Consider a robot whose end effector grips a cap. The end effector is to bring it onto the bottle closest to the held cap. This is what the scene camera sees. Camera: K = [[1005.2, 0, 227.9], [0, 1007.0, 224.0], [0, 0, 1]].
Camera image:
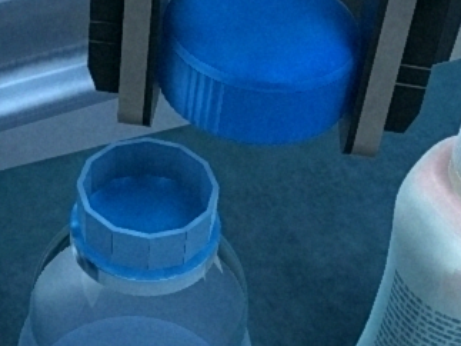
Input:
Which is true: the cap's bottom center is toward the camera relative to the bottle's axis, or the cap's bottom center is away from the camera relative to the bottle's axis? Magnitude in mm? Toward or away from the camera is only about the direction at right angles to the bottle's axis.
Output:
8.5 mm toward

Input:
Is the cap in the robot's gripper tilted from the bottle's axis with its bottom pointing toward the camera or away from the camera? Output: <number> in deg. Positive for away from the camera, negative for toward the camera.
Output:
-1

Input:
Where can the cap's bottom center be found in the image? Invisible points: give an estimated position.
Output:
(253, 81)

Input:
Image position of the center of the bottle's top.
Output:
(148, 185)

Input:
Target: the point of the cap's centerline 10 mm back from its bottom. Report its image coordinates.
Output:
(260, 42)

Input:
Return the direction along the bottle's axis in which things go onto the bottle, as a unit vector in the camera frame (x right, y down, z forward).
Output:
[-0.10, 0.68, 0.73]

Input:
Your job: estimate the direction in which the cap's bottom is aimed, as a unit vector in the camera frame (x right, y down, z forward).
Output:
[-0.11, 0.69, 0.71]

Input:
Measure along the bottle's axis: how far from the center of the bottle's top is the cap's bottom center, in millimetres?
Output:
42.2 mm

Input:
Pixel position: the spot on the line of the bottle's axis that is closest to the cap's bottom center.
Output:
(157, 45)

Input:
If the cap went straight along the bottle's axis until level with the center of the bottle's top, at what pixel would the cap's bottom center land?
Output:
(232, 220)
